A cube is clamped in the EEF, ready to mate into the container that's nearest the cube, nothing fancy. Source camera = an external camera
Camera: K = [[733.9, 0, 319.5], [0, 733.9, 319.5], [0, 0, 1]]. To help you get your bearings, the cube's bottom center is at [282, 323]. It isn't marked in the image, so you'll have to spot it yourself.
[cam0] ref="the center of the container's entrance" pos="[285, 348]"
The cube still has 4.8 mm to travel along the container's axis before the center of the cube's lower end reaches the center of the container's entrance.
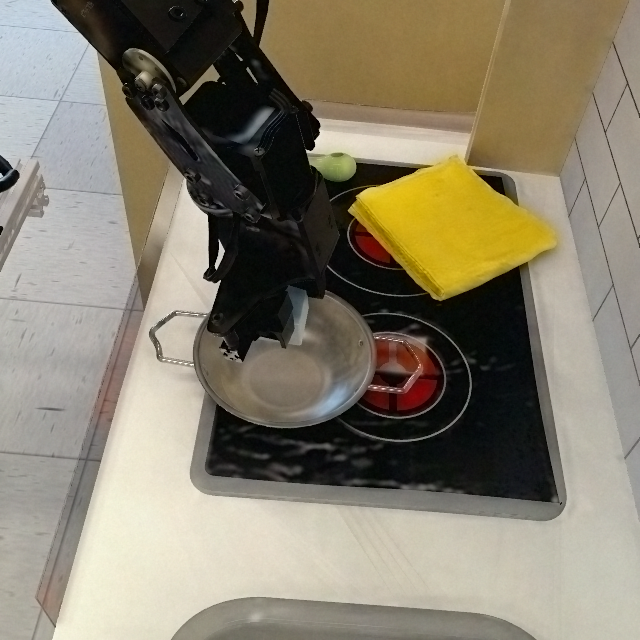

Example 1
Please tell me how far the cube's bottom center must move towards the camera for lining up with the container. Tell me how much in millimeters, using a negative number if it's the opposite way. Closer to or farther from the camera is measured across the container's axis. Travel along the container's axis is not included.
13.5
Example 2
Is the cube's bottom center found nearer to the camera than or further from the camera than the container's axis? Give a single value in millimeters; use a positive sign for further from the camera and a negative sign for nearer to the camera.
13.5
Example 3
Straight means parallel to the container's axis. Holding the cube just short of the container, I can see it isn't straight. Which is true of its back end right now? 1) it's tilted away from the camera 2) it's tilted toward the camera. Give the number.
2
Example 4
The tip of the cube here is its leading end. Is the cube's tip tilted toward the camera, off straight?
No.
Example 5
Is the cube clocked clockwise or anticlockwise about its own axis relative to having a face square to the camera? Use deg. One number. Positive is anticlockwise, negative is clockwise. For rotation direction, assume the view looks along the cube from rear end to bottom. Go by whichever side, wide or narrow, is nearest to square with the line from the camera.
-17
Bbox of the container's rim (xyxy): [200, 285, 370, 421]
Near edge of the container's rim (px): [282, 421]
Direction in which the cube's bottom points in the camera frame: [0.01, 0.49, 0.87]
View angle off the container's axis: 38°
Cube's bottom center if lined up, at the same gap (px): [285, 342]
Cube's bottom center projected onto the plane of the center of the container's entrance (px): [282, 328]
